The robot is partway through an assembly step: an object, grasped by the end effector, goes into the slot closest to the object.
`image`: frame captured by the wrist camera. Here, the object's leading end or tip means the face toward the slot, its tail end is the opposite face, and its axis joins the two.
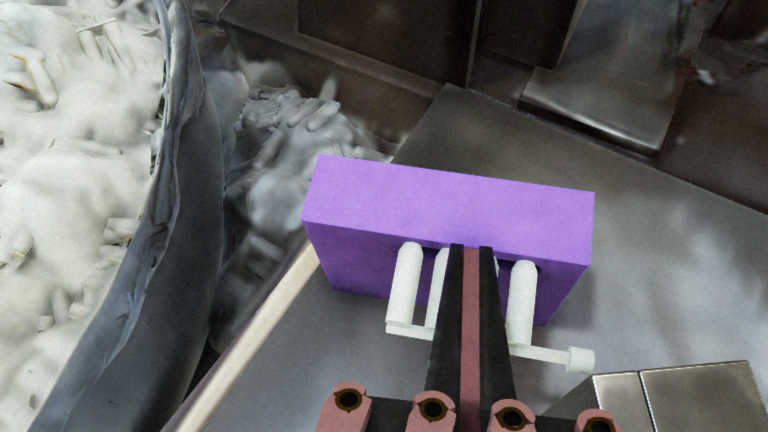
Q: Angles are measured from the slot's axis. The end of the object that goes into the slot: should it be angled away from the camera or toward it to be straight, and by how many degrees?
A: Away from the camera, 3°

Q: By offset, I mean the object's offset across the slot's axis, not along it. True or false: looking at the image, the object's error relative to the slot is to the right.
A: False

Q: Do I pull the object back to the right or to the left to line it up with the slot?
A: right

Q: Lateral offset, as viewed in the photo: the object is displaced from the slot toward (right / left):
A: Left

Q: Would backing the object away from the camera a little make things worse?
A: No

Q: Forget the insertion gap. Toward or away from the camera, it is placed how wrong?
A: Too much toward the camera

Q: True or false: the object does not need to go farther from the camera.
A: False
